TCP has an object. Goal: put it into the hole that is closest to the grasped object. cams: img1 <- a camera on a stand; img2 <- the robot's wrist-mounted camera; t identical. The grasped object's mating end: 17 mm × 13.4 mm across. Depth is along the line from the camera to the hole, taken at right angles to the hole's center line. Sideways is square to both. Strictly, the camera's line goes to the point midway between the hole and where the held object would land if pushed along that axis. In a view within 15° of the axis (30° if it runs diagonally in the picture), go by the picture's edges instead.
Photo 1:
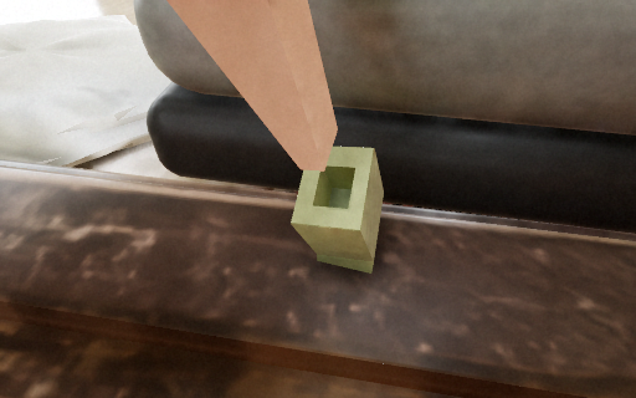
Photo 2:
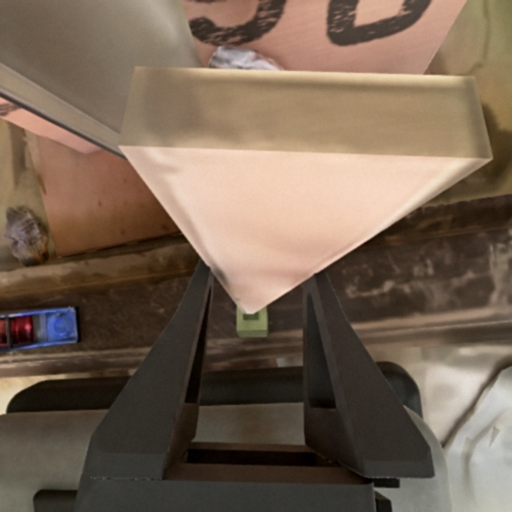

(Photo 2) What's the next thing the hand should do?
Swing the object's rear end 5 degrees left and 5 degrees up in the image, pivoting on its leading end. Twist it 3 degrees counterclockwise, as seen from its rear end. Shift the object 1 mm right. Then push it straight in.
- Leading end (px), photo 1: (319, 149)
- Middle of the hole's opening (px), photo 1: (334, 186)
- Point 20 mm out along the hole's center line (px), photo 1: (322, 160)
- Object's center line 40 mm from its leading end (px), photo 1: (270, 49)
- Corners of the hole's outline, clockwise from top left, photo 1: (321, 165), (355, 167), (348, 209), (312, 205)
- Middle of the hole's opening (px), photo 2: (250, 310)
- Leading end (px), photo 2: (248, 303)
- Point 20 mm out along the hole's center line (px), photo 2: (249, 305)
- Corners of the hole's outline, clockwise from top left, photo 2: (243, 300), (258, 300), (258, 319), (243, 320)
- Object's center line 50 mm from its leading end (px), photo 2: (251, 292)
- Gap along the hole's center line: 27 mm
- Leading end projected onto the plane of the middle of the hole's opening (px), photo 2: (249, 310)
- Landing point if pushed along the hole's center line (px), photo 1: (336, 185)

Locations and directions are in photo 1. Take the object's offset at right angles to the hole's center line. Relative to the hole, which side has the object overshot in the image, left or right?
Right

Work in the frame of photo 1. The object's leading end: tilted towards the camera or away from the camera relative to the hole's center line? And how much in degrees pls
Towards, 7 degrees

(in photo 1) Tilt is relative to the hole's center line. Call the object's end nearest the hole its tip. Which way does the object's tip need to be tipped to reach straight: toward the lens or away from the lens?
Away from the lens, by 7°.
